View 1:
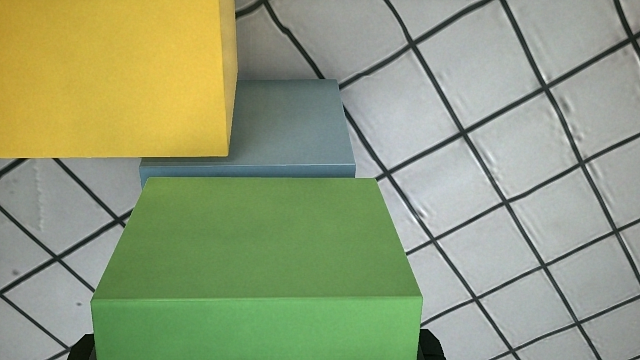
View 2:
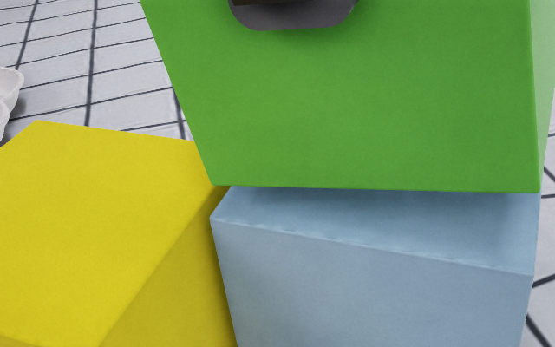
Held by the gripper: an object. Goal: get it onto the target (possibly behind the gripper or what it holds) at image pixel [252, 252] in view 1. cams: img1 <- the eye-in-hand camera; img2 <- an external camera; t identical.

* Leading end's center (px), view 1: (263, 273)
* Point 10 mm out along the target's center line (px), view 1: (251, 270)
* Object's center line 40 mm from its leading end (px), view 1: (261, 346)
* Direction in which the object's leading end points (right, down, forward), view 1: [-0.07, -0.38, 0.92]
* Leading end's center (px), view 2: (397, 104)
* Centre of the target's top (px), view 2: (393, 151)
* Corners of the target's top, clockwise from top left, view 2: (306, 75), (550, 96), (536, 276), (206, 216)
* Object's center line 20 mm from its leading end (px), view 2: (383, 27)
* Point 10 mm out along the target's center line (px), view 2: (393, 117)
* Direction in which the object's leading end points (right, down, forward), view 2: [0.26, 0.82, 0.51]
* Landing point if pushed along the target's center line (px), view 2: (397, 143)
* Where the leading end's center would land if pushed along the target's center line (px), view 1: (263, 252)
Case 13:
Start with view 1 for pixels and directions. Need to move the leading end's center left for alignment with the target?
Yes
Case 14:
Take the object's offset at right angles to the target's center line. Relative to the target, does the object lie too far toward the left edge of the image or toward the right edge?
It lies too far toward the right edge.
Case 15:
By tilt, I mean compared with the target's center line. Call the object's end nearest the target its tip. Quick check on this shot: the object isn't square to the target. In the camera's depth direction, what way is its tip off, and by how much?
Away from the camera, 10°
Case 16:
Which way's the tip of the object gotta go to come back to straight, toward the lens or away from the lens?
Toward
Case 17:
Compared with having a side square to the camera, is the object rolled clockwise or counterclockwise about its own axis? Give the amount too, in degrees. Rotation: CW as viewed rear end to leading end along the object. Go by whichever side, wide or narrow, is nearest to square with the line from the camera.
Counterclockwise, 1°
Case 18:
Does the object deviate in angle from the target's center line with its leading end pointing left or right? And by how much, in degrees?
0°
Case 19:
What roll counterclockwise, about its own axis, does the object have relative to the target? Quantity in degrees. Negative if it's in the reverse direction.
-1
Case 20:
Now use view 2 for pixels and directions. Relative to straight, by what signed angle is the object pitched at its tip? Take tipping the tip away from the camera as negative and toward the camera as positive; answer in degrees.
+2°
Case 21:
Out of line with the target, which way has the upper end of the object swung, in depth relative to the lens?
Away from the lens
